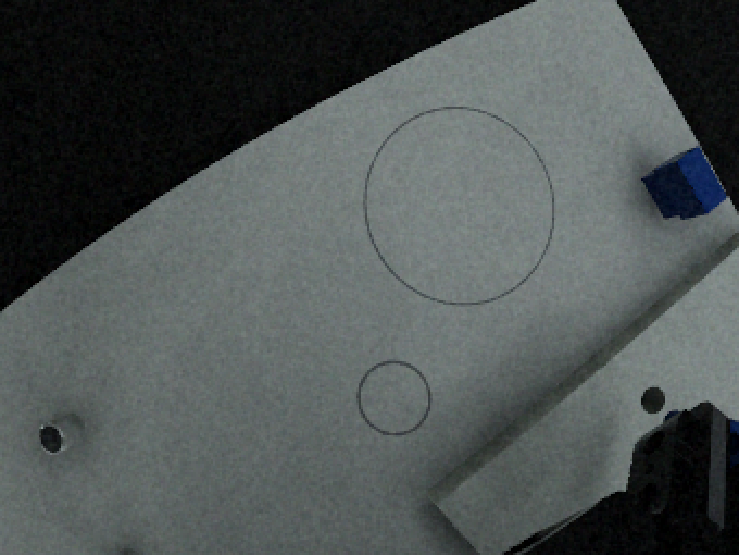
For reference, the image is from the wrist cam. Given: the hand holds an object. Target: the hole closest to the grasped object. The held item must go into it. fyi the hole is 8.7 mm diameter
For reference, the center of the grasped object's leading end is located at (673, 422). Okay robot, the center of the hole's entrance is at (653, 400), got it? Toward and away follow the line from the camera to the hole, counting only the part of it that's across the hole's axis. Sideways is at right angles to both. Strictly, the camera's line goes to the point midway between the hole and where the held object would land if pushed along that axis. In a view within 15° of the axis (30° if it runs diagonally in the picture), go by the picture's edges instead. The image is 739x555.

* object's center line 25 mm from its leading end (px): (726, 443)
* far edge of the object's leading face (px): (684, 424)
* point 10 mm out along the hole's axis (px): (671, 403)
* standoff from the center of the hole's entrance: 24.8 mm
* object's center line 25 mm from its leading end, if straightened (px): (730, 434)
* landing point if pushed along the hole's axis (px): (628, 412)
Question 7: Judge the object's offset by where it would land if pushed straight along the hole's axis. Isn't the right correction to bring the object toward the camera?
No
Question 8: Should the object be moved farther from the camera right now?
Yes
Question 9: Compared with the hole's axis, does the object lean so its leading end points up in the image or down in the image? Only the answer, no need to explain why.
up
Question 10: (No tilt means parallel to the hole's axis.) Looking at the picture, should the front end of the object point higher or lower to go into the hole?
lower
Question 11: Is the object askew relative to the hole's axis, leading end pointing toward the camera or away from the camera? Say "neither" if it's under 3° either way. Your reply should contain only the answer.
neither
